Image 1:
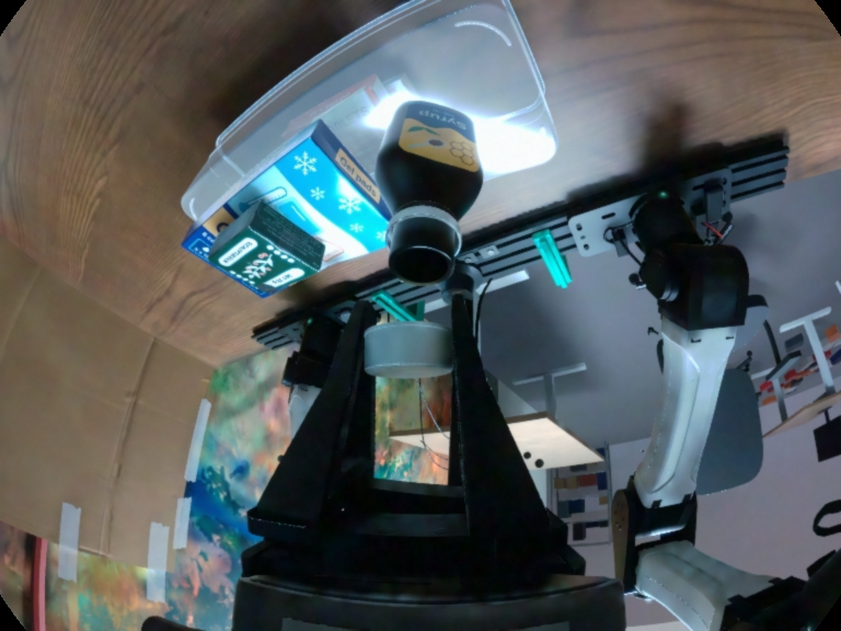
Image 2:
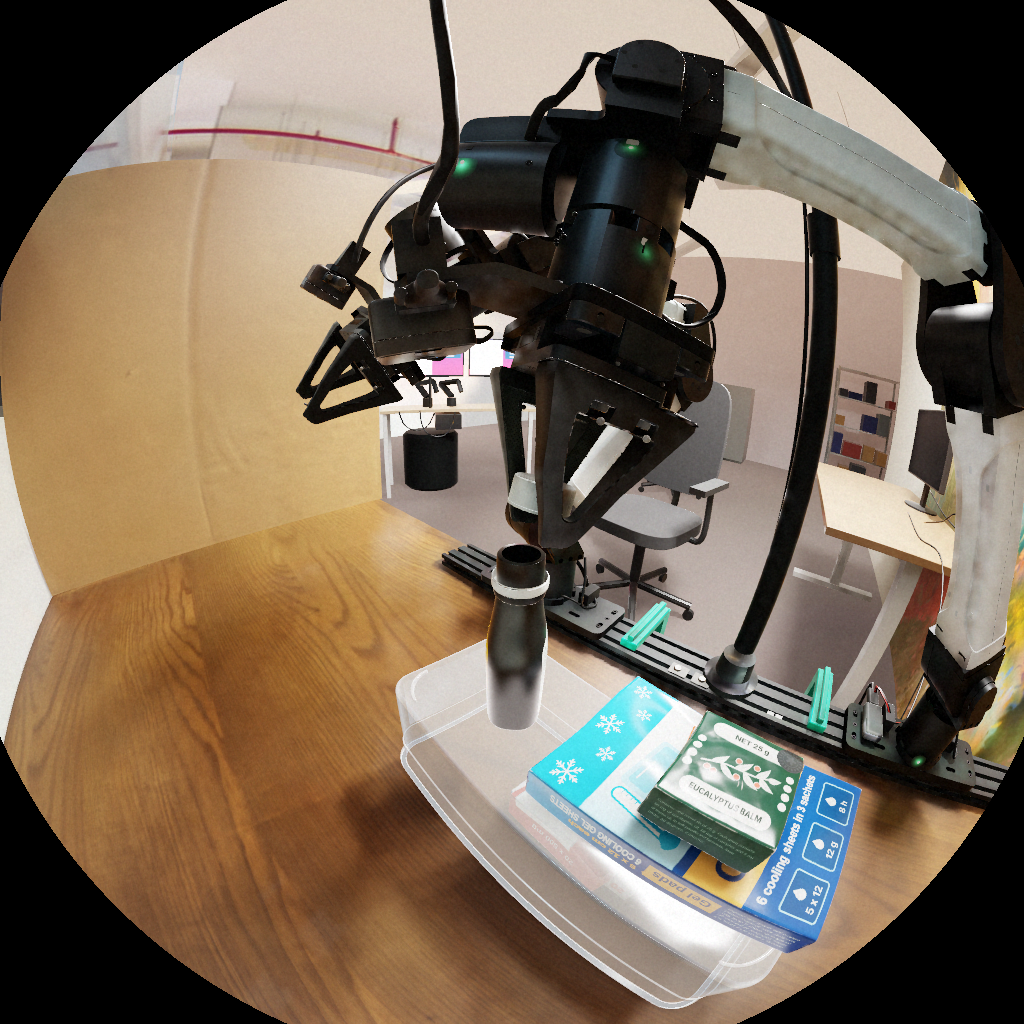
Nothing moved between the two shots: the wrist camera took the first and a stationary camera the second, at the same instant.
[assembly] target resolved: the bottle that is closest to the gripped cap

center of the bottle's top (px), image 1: [421, 266]
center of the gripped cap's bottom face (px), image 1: [408, 333]
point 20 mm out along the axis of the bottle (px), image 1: [417, 312]
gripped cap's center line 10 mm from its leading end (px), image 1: [408, 362]
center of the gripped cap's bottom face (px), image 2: [538, 508]
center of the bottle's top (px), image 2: [521, 553]
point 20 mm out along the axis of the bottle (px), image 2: [523, 516]
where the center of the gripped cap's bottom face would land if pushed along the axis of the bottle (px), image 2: [535, 555]
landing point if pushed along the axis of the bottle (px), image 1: [413, 277]
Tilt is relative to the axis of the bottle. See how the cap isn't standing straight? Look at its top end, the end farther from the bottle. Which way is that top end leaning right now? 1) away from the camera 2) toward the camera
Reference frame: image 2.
1
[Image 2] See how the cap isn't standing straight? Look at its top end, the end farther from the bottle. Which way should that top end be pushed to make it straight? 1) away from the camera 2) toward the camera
2
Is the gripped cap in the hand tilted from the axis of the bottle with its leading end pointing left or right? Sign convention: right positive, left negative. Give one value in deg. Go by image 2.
-12
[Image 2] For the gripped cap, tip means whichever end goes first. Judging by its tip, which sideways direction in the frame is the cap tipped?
Left
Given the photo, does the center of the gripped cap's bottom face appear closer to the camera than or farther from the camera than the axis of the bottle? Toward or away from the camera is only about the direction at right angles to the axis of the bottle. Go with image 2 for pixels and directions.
closer
